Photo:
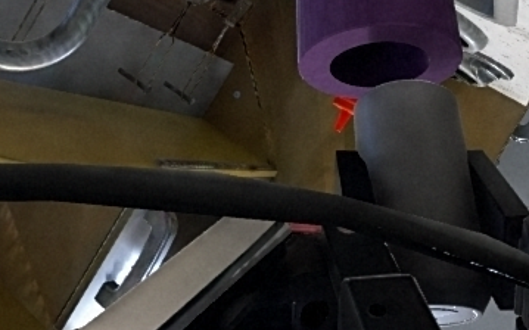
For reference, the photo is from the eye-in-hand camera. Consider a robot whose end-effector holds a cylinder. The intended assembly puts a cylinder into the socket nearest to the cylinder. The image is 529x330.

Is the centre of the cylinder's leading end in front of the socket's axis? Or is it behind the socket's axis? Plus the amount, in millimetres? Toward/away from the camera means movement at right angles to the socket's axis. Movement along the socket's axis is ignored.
3.4 mm in front
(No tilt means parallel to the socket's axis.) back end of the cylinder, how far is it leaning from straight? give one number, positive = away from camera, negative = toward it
-6.2°
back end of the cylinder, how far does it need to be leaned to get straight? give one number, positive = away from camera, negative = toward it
+6.2°
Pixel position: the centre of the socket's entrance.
(379, 66)
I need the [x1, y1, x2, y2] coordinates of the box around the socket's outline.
[329, 41, 429, 87]
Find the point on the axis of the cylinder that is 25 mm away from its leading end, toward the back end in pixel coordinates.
(415, 190)
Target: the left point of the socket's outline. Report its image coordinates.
(329, 71)
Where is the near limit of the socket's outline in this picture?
(376, 42)
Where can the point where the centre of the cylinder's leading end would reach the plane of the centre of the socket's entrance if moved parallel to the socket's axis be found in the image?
(399, 58)
